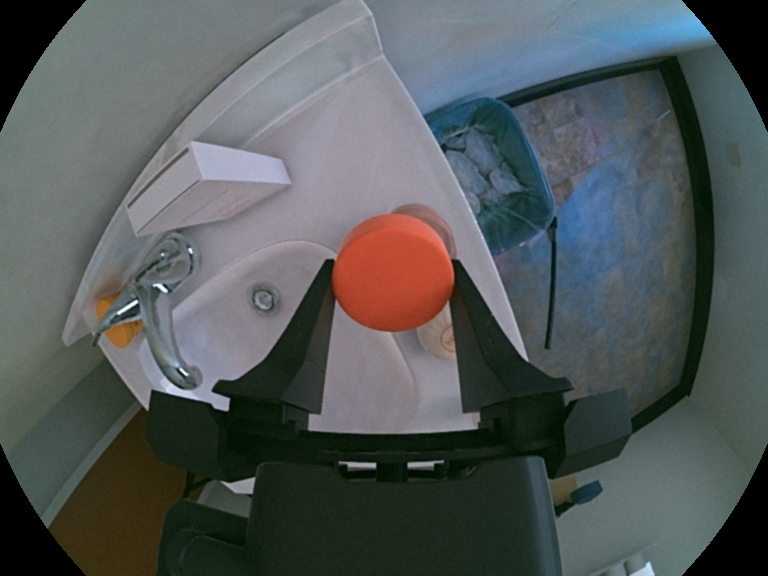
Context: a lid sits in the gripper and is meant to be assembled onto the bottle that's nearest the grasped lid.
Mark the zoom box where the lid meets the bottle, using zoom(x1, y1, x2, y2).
zoom(250, 110, 490, 350)
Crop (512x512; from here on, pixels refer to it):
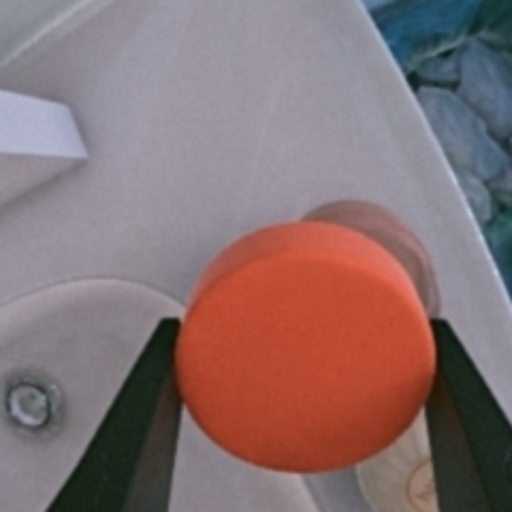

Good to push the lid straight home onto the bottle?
Not yet. Swing the lid's back end 5° left and 10° toward the camera, pivoting on its leading end. Shift the lid 12.4 mm right and 1.2 mm away from the camera. Then guide it straight on.
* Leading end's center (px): (303, 336)
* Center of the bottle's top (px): (354, 311)
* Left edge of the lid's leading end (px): (184, 335)
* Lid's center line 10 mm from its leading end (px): (305, 357)
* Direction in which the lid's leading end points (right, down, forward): [0.00, -0.53, 0.84]
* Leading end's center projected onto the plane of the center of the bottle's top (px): (309, 304)
